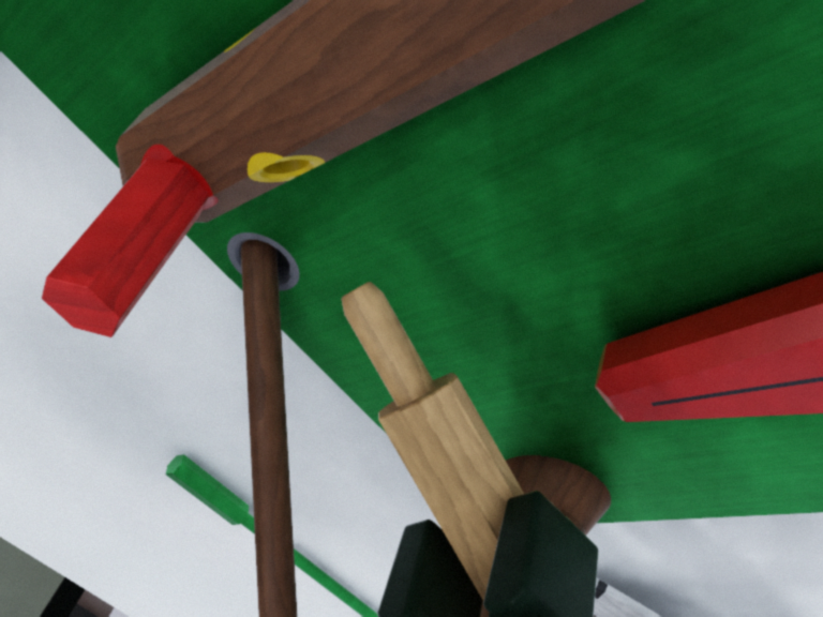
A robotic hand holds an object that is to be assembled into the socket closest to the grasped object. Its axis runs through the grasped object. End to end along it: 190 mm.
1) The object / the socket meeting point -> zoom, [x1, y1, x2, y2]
[130, 20, 560, 450]
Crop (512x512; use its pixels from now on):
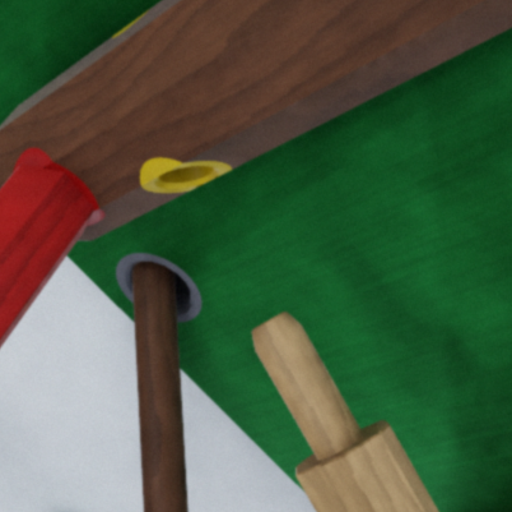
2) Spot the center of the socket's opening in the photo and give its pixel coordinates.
(186, 177)
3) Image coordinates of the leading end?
(268, 320)
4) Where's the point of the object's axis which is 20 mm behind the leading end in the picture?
(333, 434)
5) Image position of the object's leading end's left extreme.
(248, 331)
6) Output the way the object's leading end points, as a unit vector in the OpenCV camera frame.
[-0.49, -0.87, -0.06]
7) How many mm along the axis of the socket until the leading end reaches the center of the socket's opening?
24.1 mm
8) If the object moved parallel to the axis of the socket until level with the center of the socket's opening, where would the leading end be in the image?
(236, 167)
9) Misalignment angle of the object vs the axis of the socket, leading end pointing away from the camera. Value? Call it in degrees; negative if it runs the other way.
-7
